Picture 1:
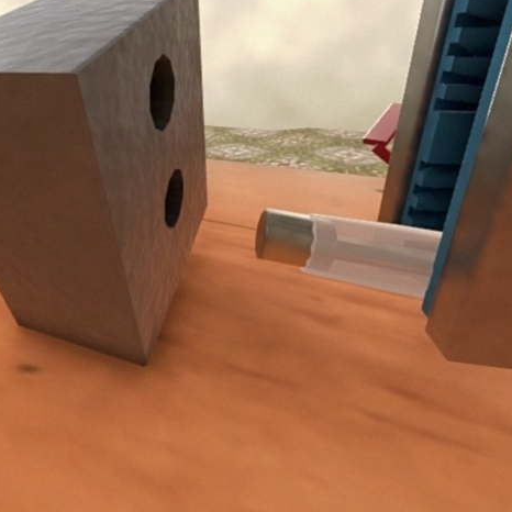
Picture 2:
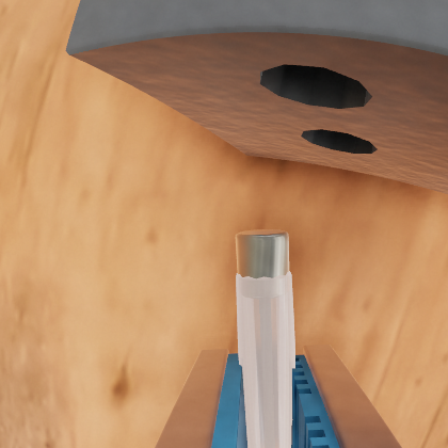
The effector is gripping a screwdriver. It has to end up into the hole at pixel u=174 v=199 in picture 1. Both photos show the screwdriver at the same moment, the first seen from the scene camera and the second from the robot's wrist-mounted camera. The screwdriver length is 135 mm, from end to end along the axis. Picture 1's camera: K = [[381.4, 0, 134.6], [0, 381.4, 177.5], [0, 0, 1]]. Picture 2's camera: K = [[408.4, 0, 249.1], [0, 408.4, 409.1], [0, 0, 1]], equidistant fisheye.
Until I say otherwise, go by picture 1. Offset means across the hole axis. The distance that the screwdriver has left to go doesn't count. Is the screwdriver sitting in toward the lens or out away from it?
in
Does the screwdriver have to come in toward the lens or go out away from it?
out
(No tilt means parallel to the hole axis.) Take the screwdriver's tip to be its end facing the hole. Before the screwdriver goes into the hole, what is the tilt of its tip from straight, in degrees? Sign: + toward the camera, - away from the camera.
+14.5°
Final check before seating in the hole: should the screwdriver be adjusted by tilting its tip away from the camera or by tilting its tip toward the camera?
It should be adjusted by tilting its tip 14.5° away from the camera.
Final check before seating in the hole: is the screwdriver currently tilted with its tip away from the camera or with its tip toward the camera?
It is tilted with its tip 14.5° toward the camera.
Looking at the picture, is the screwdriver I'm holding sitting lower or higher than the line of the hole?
lower
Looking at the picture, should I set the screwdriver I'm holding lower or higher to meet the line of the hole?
higher
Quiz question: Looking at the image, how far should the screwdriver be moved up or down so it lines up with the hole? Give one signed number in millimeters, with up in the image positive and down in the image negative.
+4 mm
